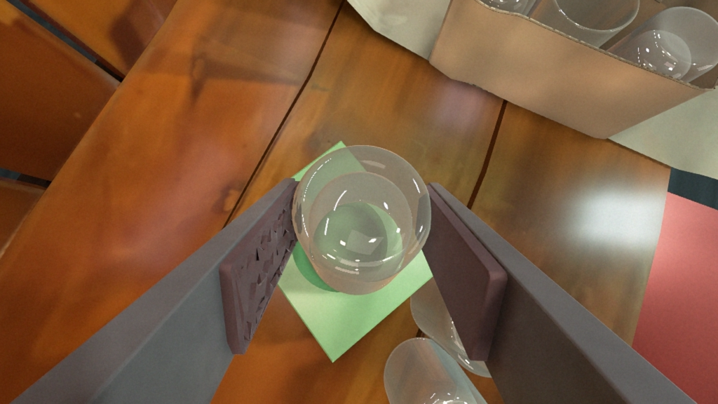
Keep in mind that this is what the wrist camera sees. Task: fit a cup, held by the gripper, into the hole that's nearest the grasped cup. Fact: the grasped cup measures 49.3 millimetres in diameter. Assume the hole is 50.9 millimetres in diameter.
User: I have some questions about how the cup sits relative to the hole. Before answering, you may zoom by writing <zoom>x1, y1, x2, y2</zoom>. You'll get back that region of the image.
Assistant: <zoom>240, 100, 470, 330</zoom>
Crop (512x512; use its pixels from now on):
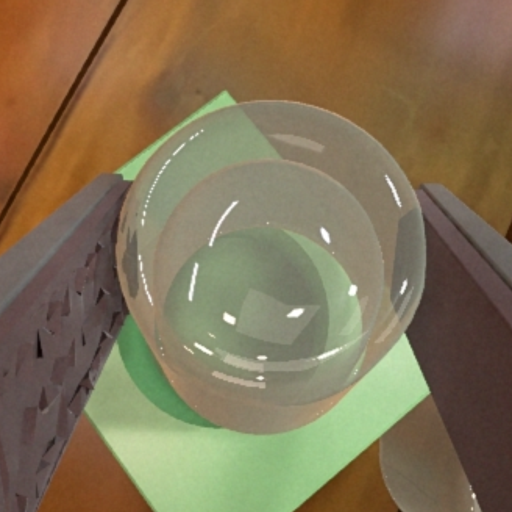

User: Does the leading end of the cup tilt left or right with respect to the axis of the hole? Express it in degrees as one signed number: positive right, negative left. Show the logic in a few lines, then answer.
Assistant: Leading end at (262, 322)
50 mm back along its center line: (269, 262)
If it were straight, that would be at (261, 311)
The difference has a component of 7.8 px right
At about 6.54 px/mm, that's 7.8 / 6.54 = 1.2 mm
Its back end leans asin(1.2 / 50) = 1° that way, so its leading end points left
Answer: -1

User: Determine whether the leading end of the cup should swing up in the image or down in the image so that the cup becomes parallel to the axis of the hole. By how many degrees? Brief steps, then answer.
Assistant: Leading end at (262, 322)
50 mm back along its center line: (269, 262)
If it were straight, that would be at (261, 311)
The difference has a component of 49.2 px up in the image
At about 6.57 px/mm, that's 49.2 / 6.57 = 7.5 mm
Its back end leans asin(7.5 / 50) = 9° that way, so its leading end points down in the image
Answer: 9° up

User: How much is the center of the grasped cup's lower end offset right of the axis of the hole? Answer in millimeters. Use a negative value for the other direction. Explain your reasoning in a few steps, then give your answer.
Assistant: Leading end at (262, 322), hole at (222, 316)
Gap along the axis ≈ 3.6 mm
Pushed straight in, it lands at (262, 322)
Its miss has a component of 40.0 px right
Scale that way ≈ 4.19 px/mm
Offset = 40.0 / 4.19 = 9.5 mm
Answer: 9.5

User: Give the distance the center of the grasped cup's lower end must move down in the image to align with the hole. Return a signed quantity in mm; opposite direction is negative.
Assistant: -1.5

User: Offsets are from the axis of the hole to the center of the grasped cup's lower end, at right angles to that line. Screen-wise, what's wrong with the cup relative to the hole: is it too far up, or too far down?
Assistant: It's too far down on the screen.

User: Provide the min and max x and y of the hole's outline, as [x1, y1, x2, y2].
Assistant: [115, 212, 328, 428]

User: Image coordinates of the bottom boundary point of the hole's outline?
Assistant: (220, 428)

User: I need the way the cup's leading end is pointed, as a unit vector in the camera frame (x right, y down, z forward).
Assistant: [-0.03, 0.33, 0.94]

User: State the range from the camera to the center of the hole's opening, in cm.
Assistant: 14.6 cm

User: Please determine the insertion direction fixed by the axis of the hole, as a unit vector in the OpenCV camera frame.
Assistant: [0.00, 0.19, 0.98]

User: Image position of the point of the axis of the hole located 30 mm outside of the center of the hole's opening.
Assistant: (211, 309)

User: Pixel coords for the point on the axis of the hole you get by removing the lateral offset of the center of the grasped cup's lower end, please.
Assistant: (221, 315)
